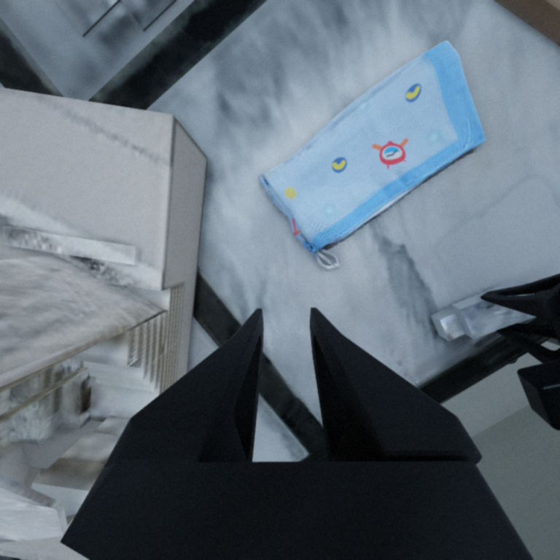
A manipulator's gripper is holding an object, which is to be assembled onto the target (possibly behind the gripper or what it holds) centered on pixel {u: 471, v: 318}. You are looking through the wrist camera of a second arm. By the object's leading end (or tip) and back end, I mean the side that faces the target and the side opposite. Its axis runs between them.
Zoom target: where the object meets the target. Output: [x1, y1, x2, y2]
[400, 230, 560, 390]
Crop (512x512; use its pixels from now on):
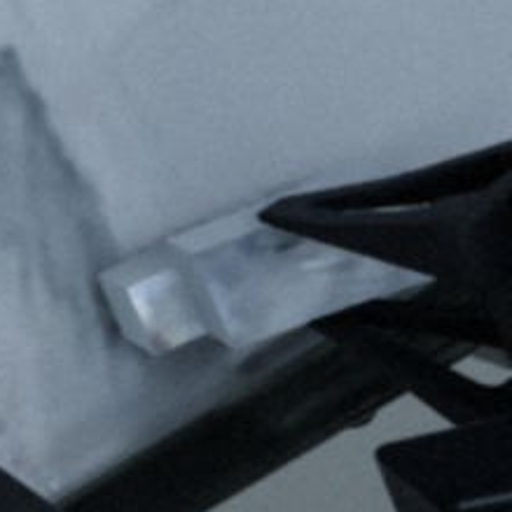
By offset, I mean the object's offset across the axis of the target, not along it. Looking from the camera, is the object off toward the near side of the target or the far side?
Far side
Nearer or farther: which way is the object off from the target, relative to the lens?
Farther
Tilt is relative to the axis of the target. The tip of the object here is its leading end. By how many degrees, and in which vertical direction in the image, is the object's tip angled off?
5° up
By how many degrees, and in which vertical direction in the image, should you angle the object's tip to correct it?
5° down
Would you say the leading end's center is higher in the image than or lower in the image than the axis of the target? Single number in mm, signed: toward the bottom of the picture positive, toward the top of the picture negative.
-20.6
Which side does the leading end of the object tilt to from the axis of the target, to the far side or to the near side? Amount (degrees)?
5 deg to the far side
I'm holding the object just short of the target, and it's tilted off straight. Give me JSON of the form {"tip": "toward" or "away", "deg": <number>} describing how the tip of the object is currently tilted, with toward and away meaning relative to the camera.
{"tip": "away", "deg": 5}
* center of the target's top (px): [227, 282]
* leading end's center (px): [281, 248]
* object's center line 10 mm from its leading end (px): [302, 256]
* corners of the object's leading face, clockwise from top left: [164, 240], [365, 160], [402, 257], [203, 330]
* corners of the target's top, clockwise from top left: [125, 288], [300, 205], [329, 276], [156, 356]
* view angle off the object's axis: 41 deg
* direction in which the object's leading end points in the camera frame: [0.13, -0.20, 0.97]
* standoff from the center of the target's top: 7.7 mm
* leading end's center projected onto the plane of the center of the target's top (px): [263, 243]
